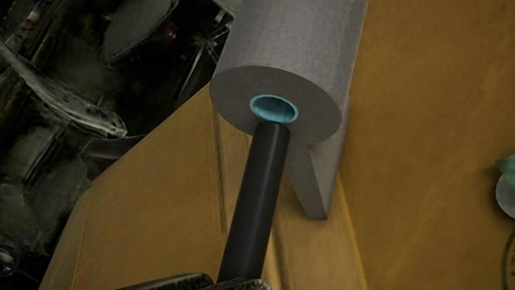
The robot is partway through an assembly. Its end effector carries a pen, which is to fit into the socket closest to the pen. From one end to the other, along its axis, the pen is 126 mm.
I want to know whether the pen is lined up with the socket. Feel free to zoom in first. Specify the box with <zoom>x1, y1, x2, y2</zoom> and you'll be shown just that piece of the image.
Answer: <zoom>180, 80, 370, 270</zoom>
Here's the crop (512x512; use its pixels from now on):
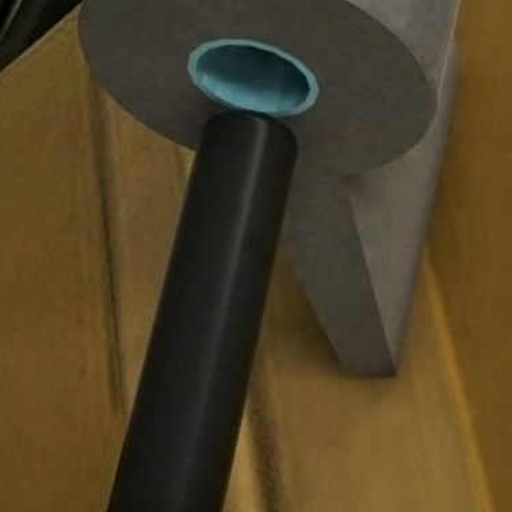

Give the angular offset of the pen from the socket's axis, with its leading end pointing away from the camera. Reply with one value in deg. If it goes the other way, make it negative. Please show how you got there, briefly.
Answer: Leading end at (252, 127)
30 mm back along its center line: (191, 393)
If it were straight, that would be at (176, 384)
The difference has a component of 5.5 px away from the camera
At about 3.52 px/mm, that's 5.5 / 3.52 = 1.6 mm
Its tail end leans asin(1.6 / 30) = 3° that way, so its leading end points towards the camera
Answer: -3

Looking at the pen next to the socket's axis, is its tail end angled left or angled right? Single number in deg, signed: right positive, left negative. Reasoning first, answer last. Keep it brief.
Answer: Leading end at (252, 127)
30 mm back along its center line: (191, 393)
If it were straight, that would be at (176, 384)
The difference has a component of 16.8 px right
At about 10.3 px/mm, that's 16.8 / 10.3 = 1.6 mm
Its tail end leans asin(1.6 / 30) = 3° that way, so its leading end points left
Answer: +3
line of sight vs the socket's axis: 58°
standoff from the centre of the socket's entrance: 5.3 mm
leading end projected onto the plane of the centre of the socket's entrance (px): (264, 86)
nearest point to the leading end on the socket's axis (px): (240, 120)
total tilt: 4°
